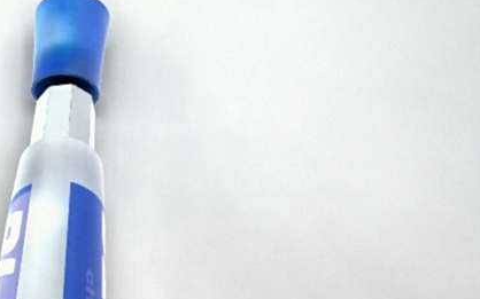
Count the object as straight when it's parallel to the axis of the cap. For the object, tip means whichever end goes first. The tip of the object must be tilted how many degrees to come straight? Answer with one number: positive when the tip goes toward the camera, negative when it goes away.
+19°
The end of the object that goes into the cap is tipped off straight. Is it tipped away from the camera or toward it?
away
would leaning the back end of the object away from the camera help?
yes
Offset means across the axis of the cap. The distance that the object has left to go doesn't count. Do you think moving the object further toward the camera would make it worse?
Yes
